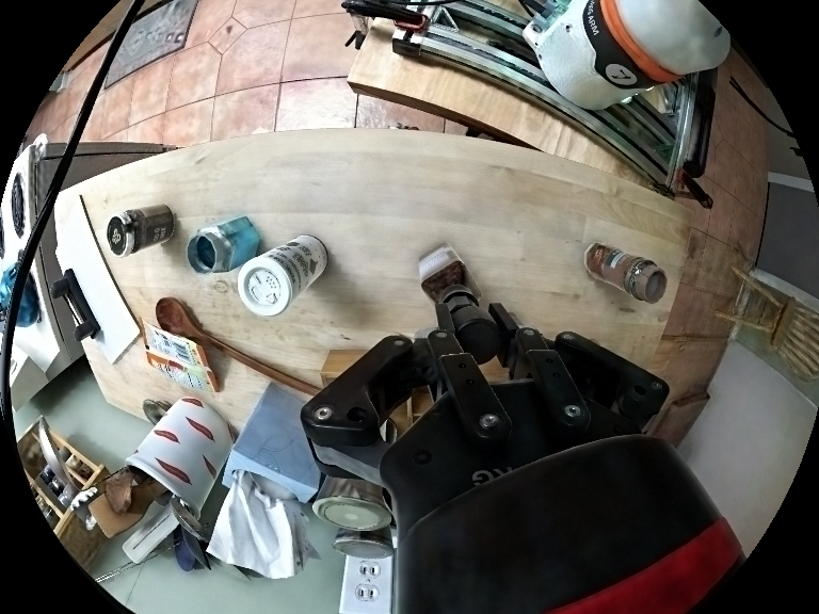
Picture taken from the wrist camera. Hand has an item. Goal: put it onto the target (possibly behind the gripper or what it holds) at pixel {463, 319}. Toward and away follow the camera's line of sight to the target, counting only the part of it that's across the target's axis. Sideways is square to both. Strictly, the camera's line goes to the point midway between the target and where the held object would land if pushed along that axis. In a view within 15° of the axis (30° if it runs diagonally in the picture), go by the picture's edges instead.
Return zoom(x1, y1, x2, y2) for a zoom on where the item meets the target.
zoom(440, 260, 550, 370)
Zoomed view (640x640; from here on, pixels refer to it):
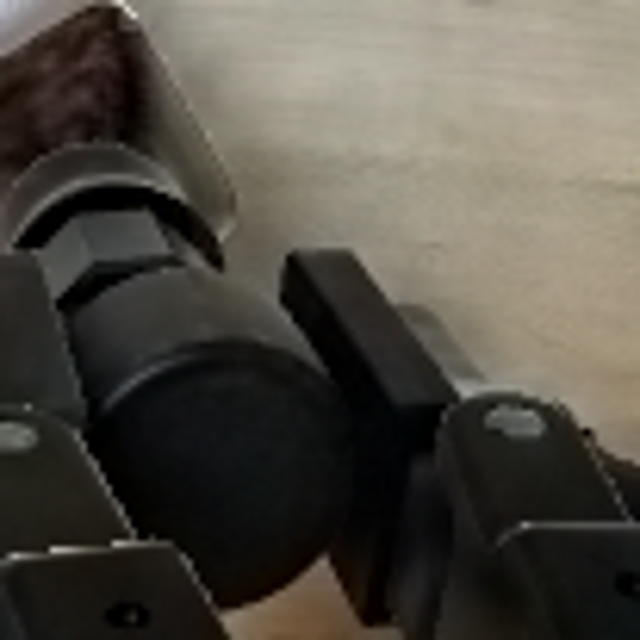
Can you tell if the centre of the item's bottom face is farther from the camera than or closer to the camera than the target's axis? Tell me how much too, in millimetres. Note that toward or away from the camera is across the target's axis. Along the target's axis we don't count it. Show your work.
Leading end at (175, 396), target at (135, 347)
Gap along the axis ≈ 19.7 mm
Pushed straight on, it lands at (139, 313)
Its miss has a component of 29.3 px closer to the camera
Scale that way ≈ 8.38 px/mm
Offset = 29.3 / 8.38 = 3.5 mm
Answer: Closer, 3.5 mm
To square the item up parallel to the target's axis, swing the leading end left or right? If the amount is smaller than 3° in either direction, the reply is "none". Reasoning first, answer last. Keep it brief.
Leading end at (175, 396)
10 mm back along its center line: (196, 444)
If it were straight, that would be at (196, 445)
The difference has a component of 0.1 px left
At about 11.02 px/mm, that's 0.1 / 11.02 = 0.0 mm
Its tail end leans asin(0.0 / 10) = 0° that way
Answer: none
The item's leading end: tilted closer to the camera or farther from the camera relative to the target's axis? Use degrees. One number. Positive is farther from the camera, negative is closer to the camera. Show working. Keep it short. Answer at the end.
If it were straight, the item would be seen about 29° from end-on
It's seen about 29° from end-on
Its tail end leans 29 - 29 = 0°
Answer: 0
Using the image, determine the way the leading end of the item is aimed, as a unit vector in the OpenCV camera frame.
[0.00, -0.37, 0.93]
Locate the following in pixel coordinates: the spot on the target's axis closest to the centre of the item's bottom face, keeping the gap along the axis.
(170, 432)
